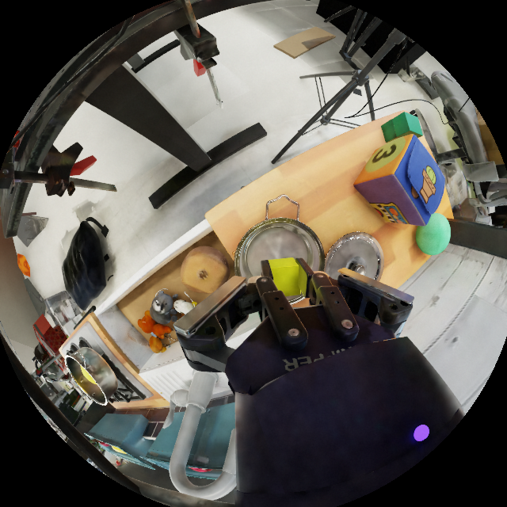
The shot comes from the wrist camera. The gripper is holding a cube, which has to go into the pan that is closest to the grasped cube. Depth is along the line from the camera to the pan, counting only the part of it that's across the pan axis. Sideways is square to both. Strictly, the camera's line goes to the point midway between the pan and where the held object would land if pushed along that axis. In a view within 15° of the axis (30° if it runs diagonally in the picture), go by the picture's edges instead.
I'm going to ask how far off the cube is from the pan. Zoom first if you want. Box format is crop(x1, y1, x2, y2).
crop(190, 190, 350, 350)
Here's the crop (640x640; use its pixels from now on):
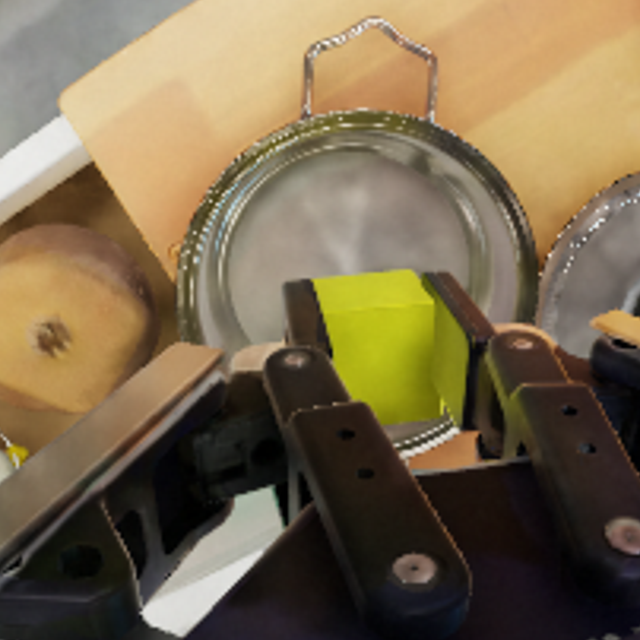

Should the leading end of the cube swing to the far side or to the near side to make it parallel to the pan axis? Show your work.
Leading end at (358,327)
20 mm back along its center line: (373,358)
If it were straight, that would be at (369,353)
The difference has a component of 6.3 px to the far side
At about 4.05 px/mm, that's 6.3 / 4.05 = 1.6 mm
Its back end leans asin(1.6 / 20) = 5° that way, so its leading end points to the near side
Final answer: far side

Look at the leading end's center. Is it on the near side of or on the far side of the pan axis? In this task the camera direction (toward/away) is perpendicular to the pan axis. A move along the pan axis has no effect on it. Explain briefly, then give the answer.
Leading end at (358,327), pan at (363,298)
Gap along the axis ≈ 10.0 mm
Pushed straight in, it lands at (354,317)
Its miss has a component of 12.9 px to the far side
Scale that way ≈ 3.57 px/mm
Offset = 12.9 / 3.57 = 3.6 mm
Final answer: far side

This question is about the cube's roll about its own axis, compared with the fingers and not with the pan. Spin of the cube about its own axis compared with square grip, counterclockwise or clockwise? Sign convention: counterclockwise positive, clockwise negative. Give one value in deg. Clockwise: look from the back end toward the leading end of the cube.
2

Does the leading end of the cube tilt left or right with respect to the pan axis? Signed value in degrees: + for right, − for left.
-1

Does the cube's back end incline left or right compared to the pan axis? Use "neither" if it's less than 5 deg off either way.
neither

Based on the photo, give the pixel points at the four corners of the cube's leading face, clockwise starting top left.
(298,279), (413,267), (415,373), (305,385)

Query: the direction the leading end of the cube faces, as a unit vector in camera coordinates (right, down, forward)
[-0.03, -0.25, 0.97]

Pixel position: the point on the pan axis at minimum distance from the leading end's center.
(368,308)
